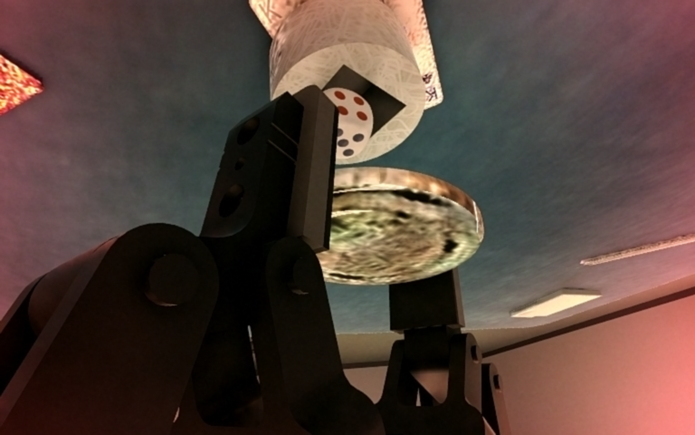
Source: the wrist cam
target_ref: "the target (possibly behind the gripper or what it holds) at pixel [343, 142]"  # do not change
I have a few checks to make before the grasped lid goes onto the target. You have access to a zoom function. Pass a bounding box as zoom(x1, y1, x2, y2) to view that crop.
zoom(160, 10, 520, 370)
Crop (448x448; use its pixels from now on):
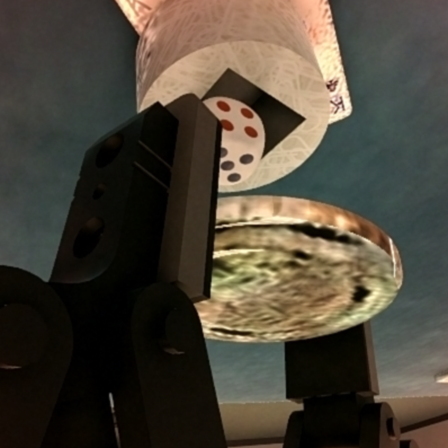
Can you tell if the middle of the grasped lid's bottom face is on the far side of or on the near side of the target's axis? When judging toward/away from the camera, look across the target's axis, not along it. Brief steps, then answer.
Leading end at x=255, y=280, target at x=227, y=165
Gap along the axis ≈ 37.3 mm
Pushed straight on, it lands at x=233, y=155
Its miss has a component of 9.2 px to the near side
Scale that way ≈ 2.63 px/mm
Offset = 9.2 / 2.63 = 3.5 mm
So: near side
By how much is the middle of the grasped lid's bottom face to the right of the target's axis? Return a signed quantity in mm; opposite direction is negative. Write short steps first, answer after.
Leading end at x=255, y=280, target at x=227, y=165
Gap along the axis ≈ 37.3 mm
Pushed straight on, it lands at x=233, y=155
Its miss has a component of 7.6 px right
Scale that way ≈ 3.77 px/mm
Offset = 7.6 / 3.77 = 2.0 mm
So: 2.0
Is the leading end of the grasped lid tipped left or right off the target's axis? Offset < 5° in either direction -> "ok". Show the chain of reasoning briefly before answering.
Leading end at x=255, y=280
10 mm back along its center line: x=255, y=323
If it were straight, that would be at x=263, y=323
The difference has a component of 7.6 px left
At about 4.83 px/mm, that's 7.6 / 4.83 = 1.6 mm
Its tail end leans asin(1.6 / 10) = 9° that way, so its leading end points right
So: right
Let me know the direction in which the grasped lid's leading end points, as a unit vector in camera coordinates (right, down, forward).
[0.03, -0.87, 0.50]
